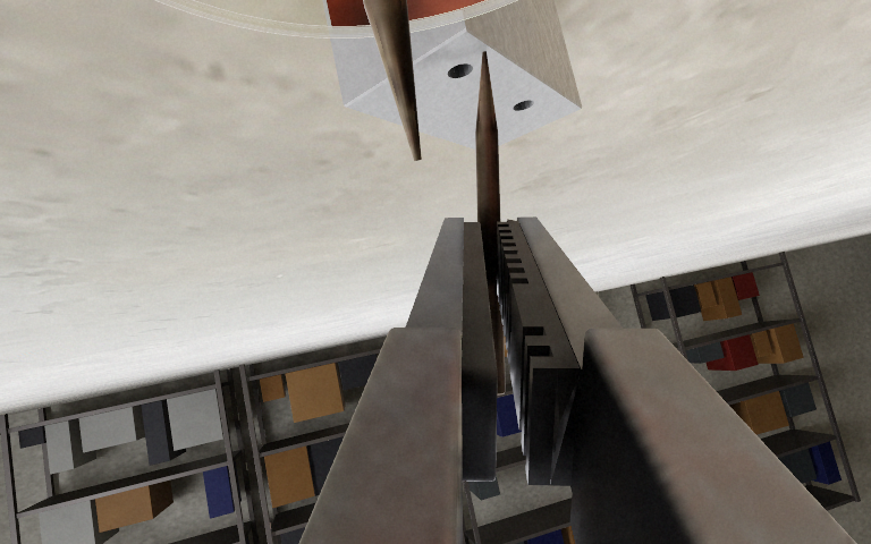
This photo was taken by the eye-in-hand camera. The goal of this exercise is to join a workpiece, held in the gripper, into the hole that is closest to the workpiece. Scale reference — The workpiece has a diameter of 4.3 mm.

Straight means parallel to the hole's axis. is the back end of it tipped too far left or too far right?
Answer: left
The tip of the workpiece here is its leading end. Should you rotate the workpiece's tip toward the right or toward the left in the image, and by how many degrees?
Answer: Toward the left, 11°
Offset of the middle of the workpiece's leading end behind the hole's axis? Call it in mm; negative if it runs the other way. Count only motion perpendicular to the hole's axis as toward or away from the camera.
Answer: -5
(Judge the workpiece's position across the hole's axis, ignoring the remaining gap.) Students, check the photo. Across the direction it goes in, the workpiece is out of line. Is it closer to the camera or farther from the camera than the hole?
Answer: Closer
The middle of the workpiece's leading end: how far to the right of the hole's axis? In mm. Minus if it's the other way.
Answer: 5
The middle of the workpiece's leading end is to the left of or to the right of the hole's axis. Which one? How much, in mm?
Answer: 5 mm right
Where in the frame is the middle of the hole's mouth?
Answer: (460, 71)
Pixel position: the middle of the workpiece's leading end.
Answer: (484, 52)
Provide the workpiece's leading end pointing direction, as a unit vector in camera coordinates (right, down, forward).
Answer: [-0.02, -1.00, 0.08]
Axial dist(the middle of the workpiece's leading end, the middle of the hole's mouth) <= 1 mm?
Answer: Yes
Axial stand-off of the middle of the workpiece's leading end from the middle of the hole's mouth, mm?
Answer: 0 mm
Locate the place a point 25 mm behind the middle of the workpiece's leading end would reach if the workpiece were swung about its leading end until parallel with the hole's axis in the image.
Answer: (514, 174)
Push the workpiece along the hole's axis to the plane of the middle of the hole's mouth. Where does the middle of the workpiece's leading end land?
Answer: (484, 50)
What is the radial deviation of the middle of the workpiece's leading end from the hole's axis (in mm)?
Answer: 8
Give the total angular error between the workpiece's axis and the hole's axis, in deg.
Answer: 11
